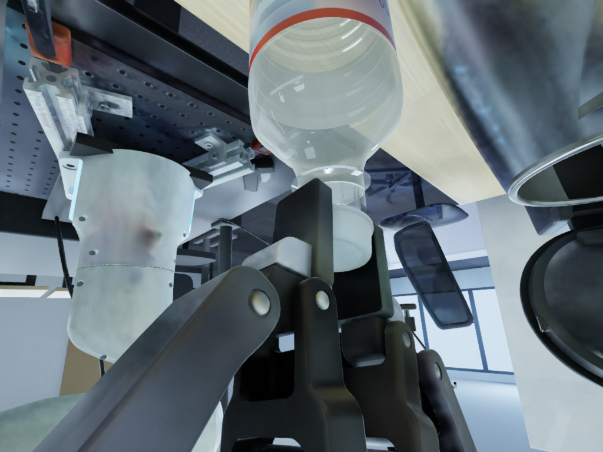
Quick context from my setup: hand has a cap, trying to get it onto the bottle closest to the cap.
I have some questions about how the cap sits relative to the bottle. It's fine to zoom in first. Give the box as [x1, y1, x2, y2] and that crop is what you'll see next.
[260, 170, 400, 310]
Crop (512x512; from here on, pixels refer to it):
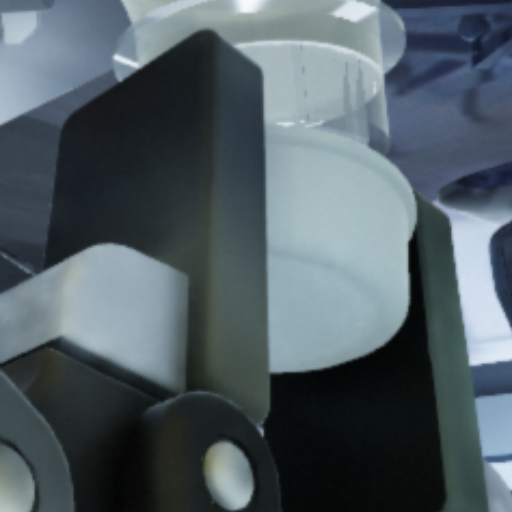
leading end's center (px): (270, 211)
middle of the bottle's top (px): (265, 160)
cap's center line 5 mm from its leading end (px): (269, 253)
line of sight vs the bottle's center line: 71.5°
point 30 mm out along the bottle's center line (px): (289, 458)
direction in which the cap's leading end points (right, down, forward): [0.08, -0.82, 0.56]
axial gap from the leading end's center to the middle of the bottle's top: 5 mm
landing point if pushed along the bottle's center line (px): (266, 162)
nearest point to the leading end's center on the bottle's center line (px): (269, 209)
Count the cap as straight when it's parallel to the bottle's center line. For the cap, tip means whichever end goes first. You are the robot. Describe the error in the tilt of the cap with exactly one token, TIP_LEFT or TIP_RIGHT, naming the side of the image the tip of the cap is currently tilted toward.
TIP_RIGHT
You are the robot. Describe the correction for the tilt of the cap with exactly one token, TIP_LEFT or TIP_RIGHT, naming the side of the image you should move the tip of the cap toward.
TIP_LEFT
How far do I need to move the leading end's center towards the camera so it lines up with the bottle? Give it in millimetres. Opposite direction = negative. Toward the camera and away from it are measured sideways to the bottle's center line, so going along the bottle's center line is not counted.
1
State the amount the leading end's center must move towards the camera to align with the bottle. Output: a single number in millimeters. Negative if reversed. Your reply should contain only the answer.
1
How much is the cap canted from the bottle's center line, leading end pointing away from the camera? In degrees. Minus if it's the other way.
18.6
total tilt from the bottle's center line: 19.2°
